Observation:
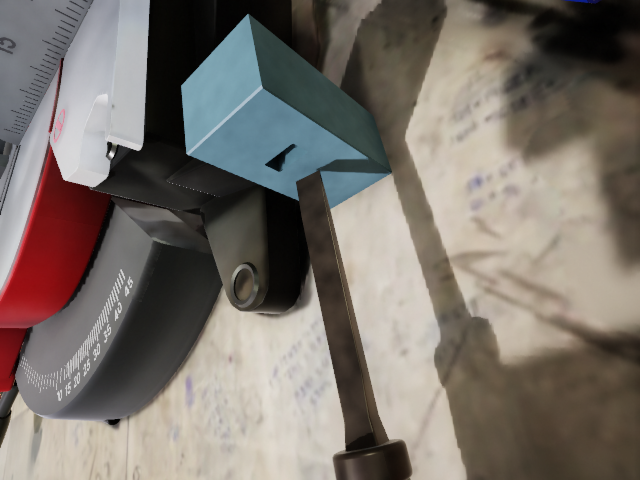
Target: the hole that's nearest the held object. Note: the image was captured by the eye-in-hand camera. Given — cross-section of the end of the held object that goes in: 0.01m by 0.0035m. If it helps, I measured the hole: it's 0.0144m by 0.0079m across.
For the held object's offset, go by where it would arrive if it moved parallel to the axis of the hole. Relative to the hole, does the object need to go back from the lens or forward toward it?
Forward toward the lens, 5.9 mm.
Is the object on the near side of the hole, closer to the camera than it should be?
No
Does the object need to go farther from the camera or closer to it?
Closer to the camera, by 5.9 mm.
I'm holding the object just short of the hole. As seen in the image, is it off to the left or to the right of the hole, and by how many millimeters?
To the right, 6.2 mm
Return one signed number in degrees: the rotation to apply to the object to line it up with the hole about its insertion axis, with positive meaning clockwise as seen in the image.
-12
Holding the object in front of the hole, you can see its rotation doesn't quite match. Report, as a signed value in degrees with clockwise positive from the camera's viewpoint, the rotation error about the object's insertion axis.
+12 degrees
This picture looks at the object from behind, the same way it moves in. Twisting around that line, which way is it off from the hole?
Clockwise.
